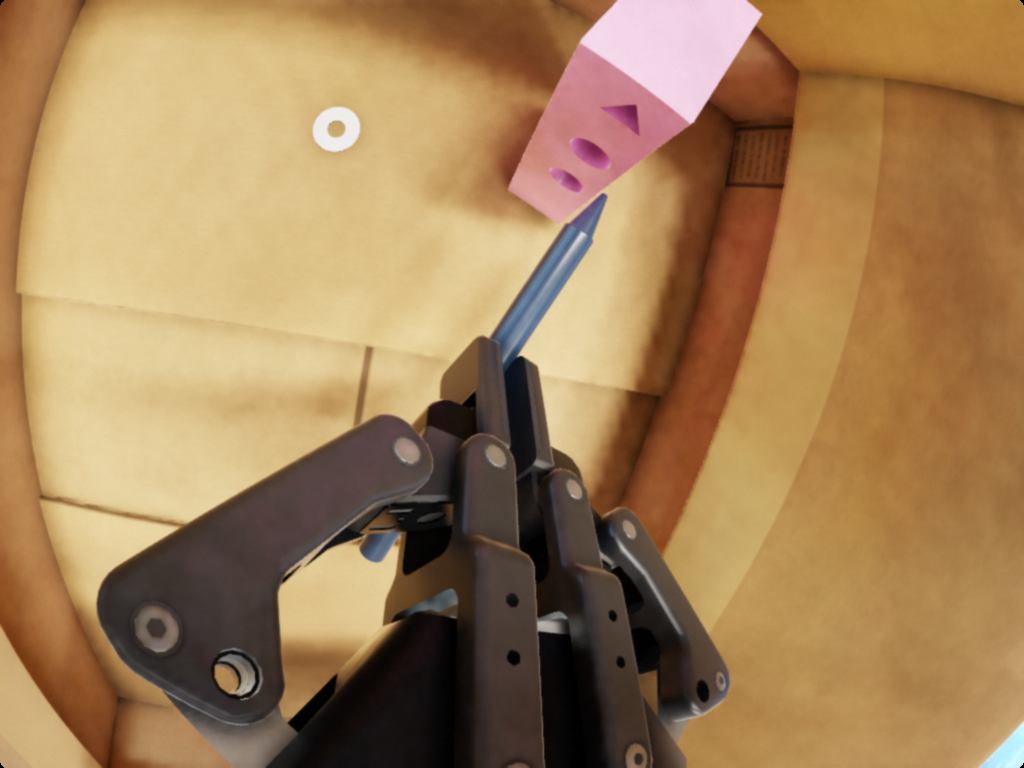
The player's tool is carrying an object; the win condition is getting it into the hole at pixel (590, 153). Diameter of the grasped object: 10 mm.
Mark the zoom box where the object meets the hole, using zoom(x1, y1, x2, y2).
zoom(520, 100, 720, 300)
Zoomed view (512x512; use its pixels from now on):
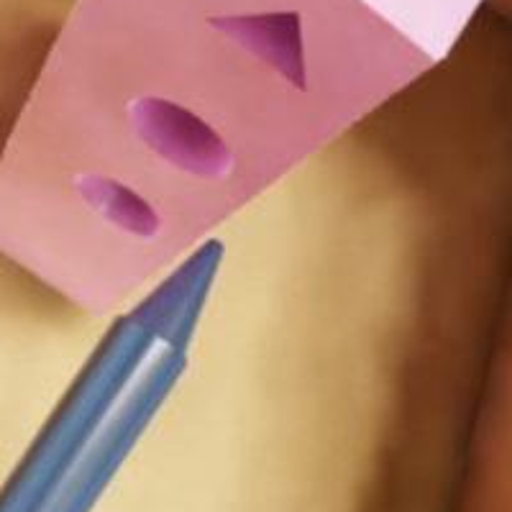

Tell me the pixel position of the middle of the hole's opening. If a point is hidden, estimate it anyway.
(179, 137)

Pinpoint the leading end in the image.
(218, 242)

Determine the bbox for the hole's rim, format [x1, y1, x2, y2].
[127, 97, 231, 177]

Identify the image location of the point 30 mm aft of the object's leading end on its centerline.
(75, 453)

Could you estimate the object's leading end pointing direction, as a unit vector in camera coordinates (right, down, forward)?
[0.55, -0.82, -0.17]

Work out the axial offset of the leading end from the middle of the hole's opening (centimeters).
0.24 cm

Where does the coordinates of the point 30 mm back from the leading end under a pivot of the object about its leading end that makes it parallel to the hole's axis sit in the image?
(78, 450)

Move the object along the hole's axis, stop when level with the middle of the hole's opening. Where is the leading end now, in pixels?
(228, 226)

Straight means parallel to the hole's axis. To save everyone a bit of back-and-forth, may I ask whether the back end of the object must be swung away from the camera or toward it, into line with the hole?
Toward

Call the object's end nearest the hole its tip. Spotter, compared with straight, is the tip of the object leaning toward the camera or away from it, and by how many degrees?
Toward the camera, 6.1°

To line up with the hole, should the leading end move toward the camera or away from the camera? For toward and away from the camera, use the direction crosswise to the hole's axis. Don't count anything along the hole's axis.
toward

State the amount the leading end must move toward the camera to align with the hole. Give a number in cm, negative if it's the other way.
1.20
